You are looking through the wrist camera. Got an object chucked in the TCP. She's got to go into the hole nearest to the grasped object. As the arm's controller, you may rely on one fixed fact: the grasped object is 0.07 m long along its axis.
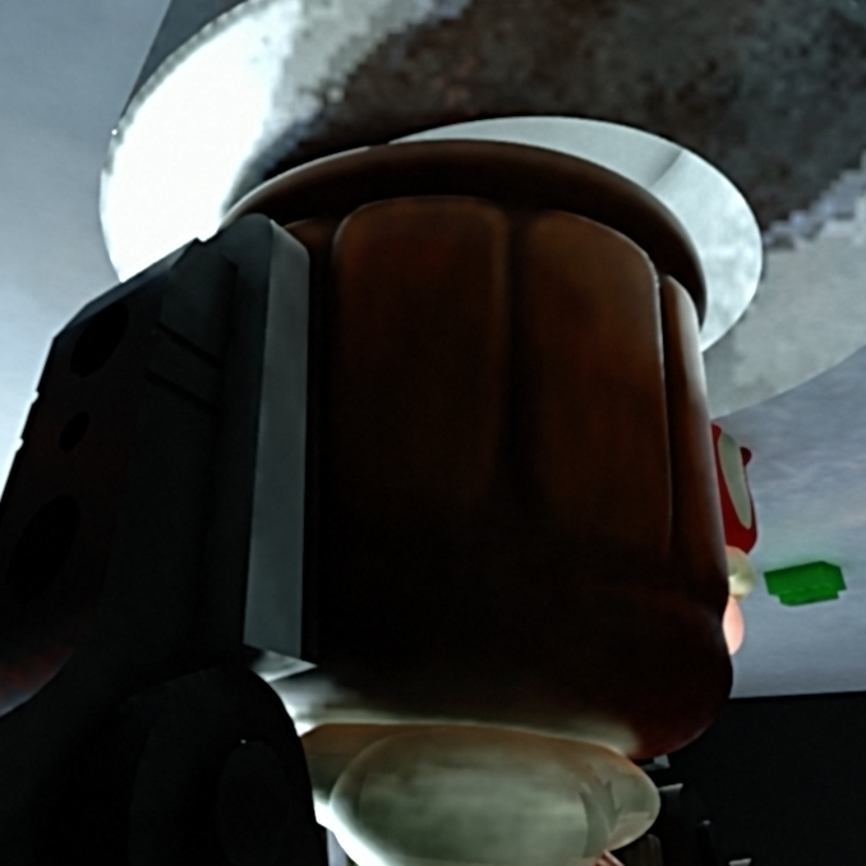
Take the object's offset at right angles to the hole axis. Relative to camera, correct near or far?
Far
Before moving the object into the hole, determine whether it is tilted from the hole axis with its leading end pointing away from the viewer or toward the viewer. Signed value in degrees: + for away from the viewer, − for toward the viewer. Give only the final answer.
-1.7
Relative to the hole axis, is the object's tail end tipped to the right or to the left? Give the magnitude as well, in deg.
1.5° left
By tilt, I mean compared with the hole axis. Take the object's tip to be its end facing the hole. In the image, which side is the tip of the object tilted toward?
Right
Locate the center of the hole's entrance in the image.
x=505, y=297
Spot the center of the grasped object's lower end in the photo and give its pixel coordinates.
x=452, y=299
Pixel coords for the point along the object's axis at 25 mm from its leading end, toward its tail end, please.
x=444, y=491
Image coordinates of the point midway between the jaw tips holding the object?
x=396, y=415
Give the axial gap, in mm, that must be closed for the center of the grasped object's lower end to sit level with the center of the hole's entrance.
2.2 mm
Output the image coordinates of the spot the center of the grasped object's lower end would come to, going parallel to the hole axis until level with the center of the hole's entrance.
x=452, y=285
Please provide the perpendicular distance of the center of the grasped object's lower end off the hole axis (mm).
7.7
